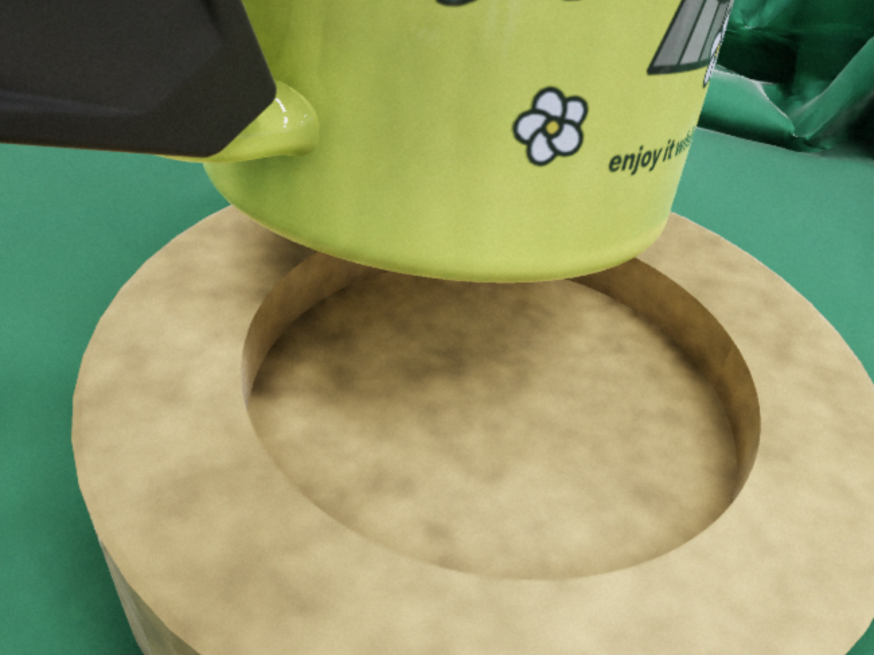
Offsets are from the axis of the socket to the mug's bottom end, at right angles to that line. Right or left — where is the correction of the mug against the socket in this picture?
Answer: Right

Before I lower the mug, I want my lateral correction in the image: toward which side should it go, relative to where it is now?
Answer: The right.

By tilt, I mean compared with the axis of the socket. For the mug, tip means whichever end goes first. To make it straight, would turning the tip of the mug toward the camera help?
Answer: No

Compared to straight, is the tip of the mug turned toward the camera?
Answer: Yes

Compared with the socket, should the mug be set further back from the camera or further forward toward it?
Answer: Further forward

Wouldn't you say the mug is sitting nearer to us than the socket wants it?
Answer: No
